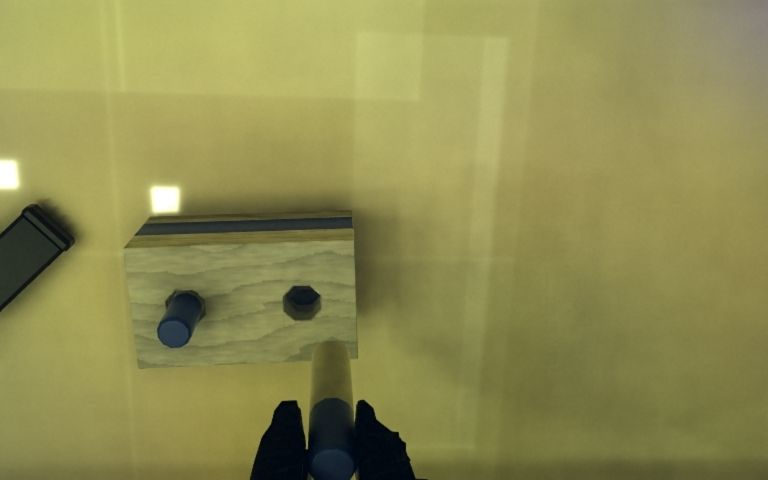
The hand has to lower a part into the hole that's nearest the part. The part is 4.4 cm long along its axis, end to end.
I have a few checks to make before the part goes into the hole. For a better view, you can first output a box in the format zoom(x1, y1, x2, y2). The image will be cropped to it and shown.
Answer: zoom(220, 210, 460, 450)
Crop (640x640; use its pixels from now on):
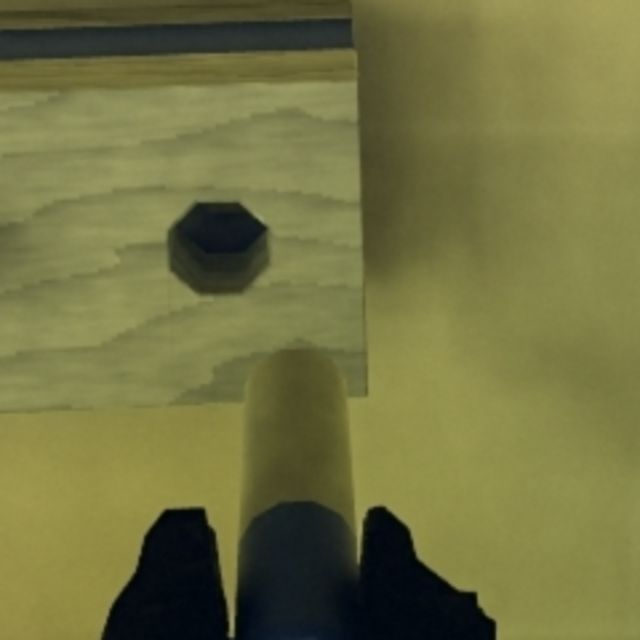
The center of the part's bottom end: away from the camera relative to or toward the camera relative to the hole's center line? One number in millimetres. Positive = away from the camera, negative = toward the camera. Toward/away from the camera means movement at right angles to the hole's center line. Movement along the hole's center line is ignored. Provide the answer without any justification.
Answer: -2.6
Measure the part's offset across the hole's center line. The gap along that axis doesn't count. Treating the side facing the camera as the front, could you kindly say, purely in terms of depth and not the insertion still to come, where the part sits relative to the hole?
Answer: In front of it
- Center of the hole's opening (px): (219, 249)
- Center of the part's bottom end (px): (296, 393)
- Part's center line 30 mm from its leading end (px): (298, 576)
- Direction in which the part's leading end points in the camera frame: [-0.07, -0.29, 0.95]
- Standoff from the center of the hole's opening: 37.9 mm
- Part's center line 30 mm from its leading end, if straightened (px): (295, 581)
